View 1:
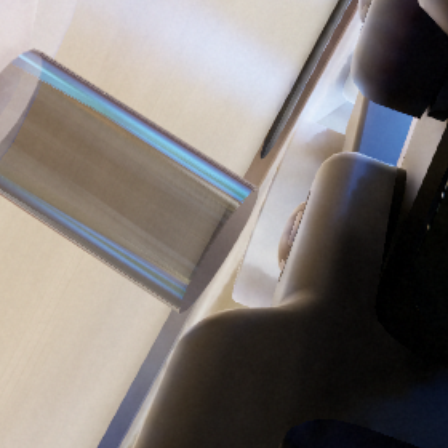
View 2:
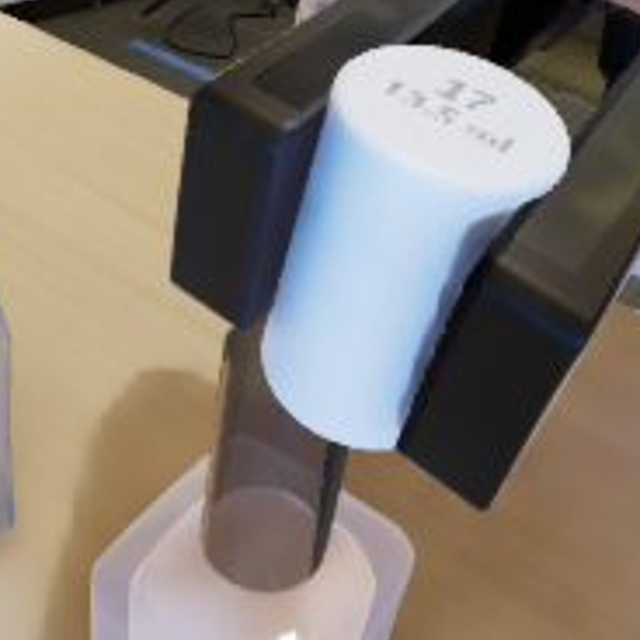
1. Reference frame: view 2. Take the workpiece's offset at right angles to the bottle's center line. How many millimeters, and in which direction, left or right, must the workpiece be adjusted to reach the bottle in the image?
5.6 mm, left
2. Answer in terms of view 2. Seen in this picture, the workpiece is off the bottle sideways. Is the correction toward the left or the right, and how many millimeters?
Toward the left, 5.6 mm
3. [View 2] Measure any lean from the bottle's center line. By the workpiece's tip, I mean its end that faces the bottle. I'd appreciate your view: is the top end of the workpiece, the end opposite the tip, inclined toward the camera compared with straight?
Yes
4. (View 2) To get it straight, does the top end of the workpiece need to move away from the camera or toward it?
Away
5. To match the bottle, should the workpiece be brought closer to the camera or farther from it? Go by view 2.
Farther
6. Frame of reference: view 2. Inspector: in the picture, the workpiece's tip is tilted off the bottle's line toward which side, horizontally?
Left
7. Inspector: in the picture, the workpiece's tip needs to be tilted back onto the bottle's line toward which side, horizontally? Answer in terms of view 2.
Right
